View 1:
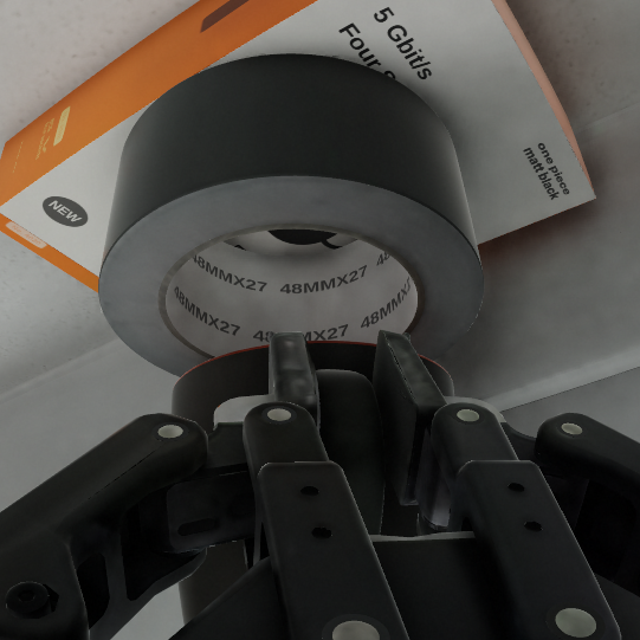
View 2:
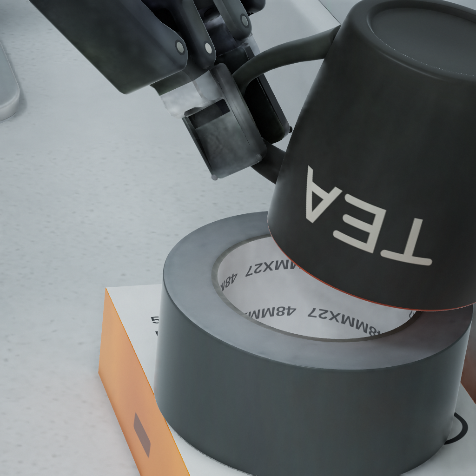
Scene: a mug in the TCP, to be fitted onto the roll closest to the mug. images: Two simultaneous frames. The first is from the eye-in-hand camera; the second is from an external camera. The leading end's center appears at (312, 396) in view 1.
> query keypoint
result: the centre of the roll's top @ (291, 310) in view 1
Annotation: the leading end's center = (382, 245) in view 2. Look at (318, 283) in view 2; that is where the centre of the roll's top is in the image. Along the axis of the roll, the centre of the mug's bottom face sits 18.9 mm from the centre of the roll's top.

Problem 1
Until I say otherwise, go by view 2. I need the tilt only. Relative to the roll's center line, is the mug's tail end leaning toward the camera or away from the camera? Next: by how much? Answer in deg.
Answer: Toward, 1 degree
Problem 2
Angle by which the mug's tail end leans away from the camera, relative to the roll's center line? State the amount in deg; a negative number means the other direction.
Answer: -1
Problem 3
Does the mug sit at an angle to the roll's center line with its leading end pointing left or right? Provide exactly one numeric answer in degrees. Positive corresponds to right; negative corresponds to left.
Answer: -7
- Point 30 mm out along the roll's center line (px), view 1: (292, 398)
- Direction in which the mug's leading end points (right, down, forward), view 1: [0.02, -0.91, 0.41]
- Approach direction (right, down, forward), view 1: [0.05, -0.85, 0.52]
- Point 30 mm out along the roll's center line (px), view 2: (328, 213)
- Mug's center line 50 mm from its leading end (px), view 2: (419, 126)
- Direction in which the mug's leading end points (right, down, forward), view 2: [-0.22, 0.84, 0.49]
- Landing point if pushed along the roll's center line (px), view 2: (375, 289)
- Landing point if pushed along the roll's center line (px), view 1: (311, 344)
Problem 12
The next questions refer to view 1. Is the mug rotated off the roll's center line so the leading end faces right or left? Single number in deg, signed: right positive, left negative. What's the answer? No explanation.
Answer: 0
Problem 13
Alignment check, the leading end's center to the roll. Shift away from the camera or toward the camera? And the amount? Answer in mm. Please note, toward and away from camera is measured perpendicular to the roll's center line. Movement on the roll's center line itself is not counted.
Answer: Toward, 20 mm
